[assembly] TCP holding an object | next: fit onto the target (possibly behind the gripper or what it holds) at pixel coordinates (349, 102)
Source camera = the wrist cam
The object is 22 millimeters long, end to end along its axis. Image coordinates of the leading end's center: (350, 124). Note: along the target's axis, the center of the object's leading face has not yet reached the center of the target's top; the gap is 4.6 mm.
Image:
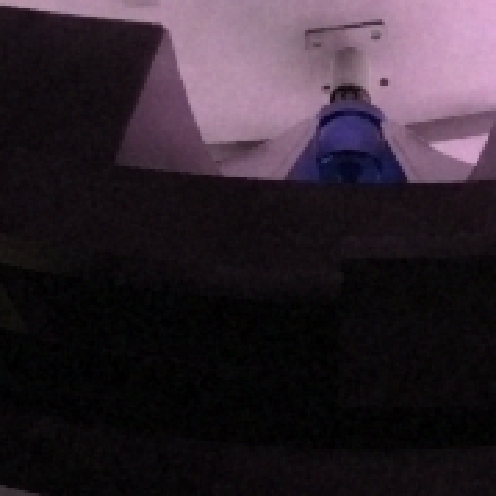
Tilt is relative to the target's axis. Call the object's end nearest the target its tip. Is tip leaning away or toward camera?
toward
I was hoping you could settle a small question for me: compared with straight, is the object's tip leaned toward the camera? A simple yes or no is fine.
Yes
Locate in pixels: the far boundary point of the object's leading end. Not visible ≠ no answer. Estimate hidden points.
(349, 151)
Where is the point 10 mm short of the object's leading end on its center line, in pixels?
(349, 158)
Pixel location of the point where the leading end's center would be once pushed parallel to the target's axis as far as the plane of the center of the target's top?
(350, 111)
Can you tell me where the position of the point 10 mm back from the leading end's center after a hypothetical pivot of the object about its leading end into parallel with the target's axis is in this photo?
(349, 156)
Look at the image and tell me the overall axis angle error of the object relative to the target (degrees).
4
